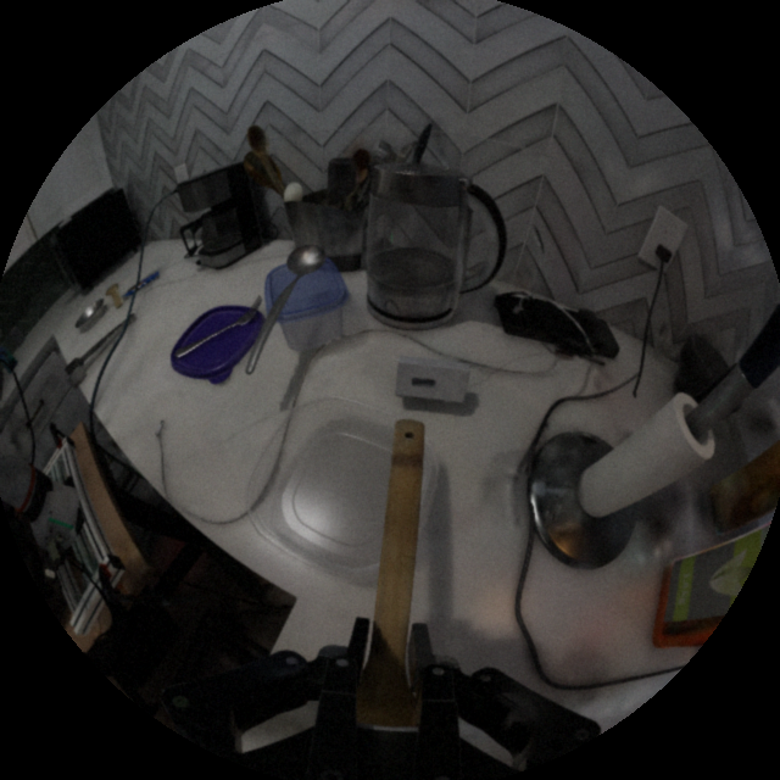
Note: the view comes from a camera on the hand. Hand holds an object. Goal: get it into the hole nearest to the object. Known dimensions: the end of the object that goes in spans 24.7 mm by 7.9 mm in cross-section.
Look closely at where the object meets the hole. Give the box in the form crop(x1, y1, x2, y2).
crop(310, 340, 500, 530)
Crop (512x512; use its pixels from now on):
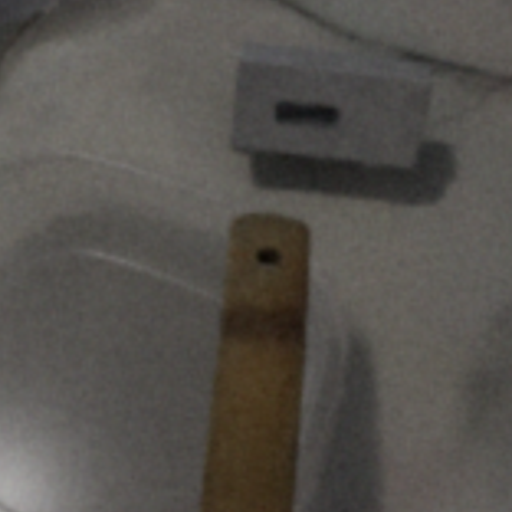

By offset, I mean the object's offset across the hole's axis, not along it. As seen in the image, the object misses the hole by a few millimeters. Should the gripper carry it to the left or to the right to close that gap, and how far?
To the right, 11.9 mm

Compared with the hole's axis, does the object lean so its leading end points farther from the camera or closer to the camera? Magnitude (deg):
Closer, 12°

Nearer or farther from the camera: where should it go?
farther

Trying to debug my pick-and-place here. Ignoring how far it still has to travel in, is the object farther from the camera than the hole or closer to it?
Closer
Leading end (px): [270, 219]
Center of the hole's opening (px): [307, 115]
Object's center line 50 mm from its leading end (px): [260, 350]
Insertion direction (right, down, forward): [0.10, -0.46, 0.88]
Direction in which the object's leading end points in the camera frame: [0.11, -0.64, 0.76]

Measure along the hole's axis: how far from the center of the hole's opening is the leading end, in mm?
Hard to tell at this size: about 72 to 104 mm. A closer look would settle it.
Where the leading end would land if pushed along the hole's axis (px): [279, 109]
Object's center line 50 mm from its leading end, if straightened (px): [262, 325]
